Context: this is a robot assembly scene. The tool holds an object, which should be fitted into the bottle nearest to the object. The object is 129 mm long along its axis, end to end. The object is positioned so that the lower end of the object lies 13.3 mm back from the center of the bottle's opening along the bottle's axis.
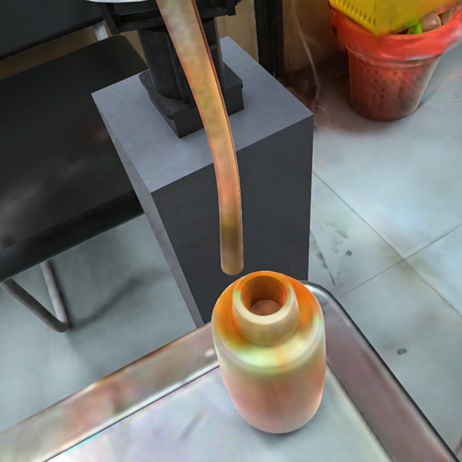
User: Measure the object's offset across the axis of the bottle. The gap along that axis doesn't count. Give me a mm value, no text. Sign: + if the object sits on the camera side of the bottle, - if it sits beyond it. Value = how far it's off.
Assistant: -4
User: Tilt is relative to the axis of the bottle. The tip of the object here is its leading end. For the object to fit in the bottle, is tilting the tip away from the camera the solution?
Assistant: Yes
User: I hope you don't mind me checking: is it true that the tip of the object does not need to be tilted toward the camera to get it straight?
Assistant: Yes
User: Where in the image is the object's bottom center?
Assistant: (232,267)
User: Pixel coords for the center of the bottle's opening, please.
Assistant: (263,295)
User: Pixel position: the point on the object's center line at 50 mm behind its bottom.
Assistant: (206,140)
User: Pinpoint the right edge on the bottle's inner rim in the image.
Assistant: (285,291)
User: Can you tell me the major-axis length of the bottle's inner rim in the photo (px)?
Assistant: 44 px
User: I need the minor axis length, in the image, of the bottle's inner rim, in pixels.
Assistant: 39 px
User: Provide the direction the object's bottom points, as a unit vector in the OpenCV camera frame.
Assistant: [0.12, 0.64, 0.76]
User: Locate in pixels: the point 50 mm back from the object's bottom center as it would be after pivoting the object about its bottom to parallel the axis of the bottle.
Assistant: (206,152)
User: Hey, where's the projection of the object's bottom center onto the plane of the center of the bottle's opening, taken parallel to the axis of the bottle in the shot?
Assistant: (237,288)
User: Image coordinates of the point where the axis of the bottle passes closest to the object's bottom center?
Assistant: (260,275)
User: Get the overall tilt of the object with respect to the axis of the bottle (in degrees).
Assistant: 5°
